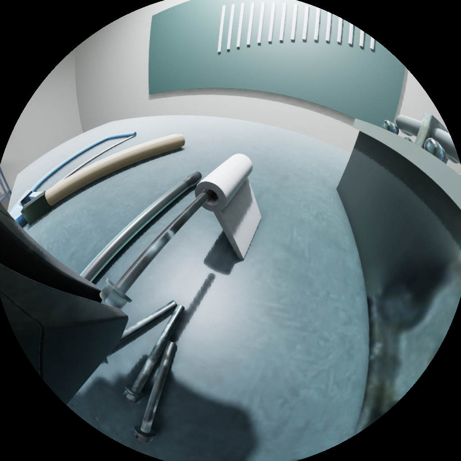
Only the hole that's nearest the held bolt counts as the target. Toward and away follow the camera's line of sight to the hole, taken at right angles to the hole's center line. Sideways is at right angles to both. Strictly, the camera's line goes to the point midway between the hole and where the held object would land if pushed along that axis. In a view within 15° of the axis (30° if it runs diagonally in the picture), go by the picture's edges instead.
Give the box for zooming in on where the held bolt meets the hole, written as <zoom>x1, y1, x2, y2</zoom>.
<zoom>140, 160, 240, 260</zoom>
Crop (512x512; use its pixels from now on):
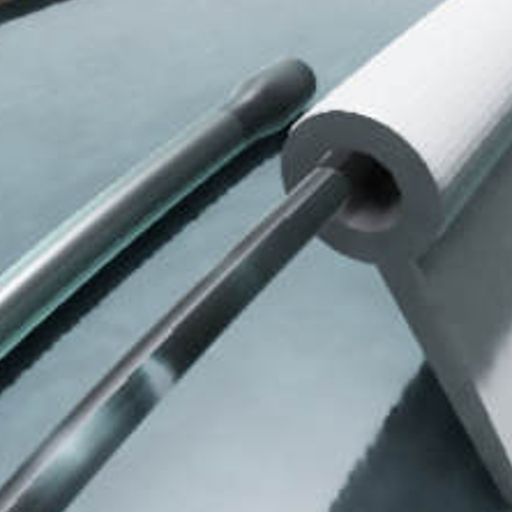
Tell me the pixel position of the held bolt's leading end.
(333, 184)
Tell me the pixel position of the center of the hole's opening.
(357, 191)
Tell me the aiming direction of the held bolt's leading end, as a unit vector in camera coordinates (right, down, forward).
[0.41, -0.64, 0.65]
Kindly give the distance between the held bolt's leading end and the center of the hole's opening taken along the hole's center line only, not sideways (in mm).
4 mm
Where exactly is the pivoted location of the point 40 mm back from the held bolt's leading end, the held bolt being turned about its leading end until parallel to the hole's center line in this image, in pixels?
(45, 506)
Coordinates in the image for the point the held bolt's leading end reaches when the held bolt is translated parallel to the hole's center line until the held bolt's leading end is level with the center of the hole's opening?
(354, 163)
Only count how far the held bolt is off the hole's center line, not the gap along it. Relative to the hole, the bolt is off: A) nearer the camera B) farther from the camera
A
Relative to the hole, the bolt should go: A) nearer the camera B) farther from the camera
B
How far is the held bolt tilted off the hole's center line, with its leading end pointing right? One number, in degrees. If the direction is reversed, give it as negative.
+1
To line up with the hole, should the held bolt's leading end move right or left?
right
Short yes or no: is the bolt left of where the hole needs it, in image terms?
Yes
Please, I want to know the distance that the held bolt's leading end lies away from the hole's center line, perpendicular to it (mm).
3 mm
